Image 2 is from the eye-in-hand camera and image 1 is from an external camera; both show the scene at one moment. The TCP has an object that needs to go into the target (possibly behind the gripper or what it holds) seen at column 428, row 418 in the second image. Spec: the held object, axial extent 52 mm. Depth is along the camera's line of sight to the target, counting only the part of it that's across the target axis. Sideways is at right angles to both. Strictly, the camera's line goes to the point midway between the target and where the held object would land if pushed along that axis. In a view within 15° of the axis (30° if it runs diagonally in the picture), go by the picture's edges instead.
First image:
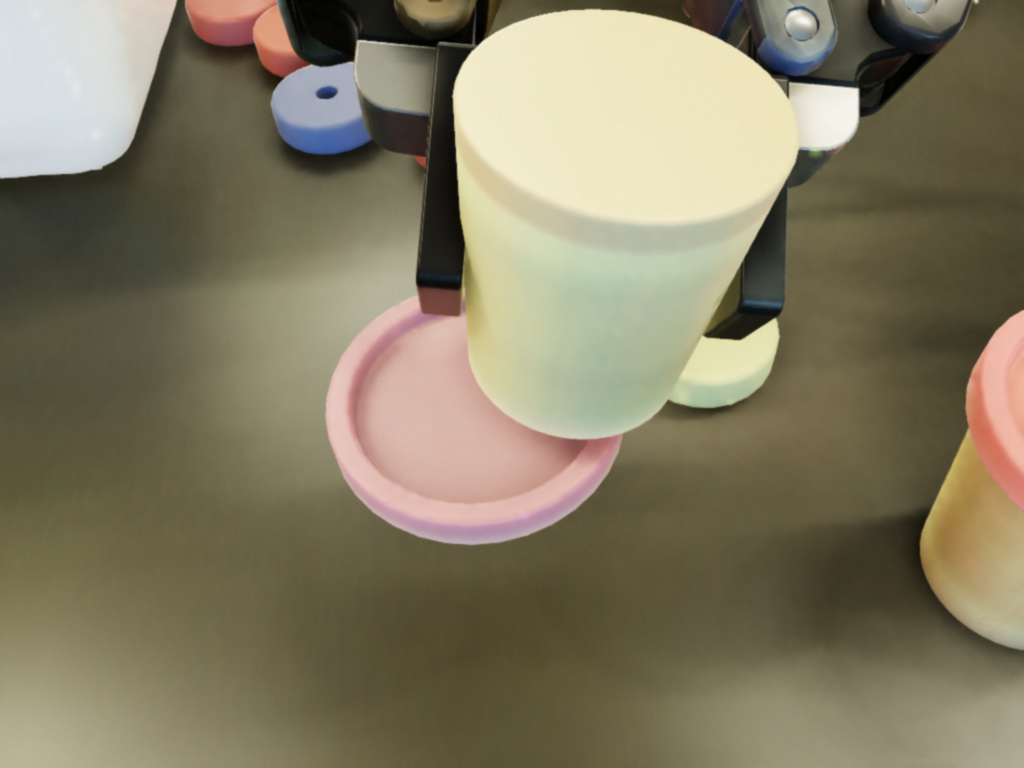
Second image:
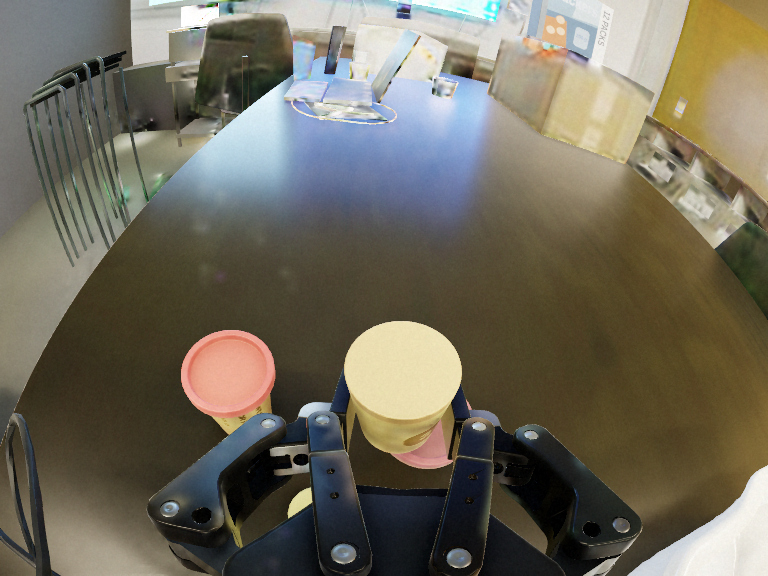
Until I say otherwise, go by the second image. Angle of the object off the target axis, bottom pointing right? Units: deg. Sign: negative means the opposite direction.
7

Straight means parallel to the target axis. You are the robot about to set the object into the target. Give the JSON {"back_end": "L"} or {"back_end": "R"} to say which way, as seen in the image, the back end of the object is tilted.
{"back_end": "L"}

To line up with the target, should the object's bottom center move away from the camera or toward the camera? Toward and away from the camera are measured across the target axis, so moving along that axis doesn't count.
away

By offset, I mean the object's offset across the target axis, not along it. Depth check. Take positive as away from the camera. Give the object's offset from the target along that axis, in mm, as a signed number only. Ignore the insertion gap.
-11.9

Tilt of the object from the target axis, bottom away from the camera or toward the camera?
away

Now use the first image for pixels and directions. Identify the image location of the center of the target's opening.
(474, 390)

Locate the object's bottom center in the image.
(572, 353)

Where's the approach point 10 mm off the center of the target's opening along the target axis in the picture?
(470, 355)

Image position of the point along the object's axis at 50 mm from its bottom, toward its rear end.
(624, 117)

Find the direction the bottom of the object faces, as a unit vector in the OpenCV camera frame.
[-0.08, 0.60, 0.79]

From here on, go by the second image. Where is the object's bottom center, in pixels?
(397, 420)

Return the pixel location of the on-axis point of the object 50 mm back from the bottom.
(403, 368)

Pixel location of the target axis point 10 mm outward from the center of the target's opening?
(433, 410)

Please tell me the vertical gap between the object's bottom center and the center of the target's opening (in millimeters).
4.3 mm

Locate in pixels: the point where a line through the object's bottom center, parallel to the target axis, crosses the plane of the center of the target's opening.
(395, 423)

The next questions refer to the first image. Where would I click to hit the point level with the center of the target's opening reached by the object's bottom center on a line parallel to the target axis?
(572, 368)

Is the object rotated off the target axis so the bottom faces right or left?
left

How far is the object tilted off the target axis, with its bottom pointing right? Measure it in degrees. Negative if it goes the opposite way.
-8

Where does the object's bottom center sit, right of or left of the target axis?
right
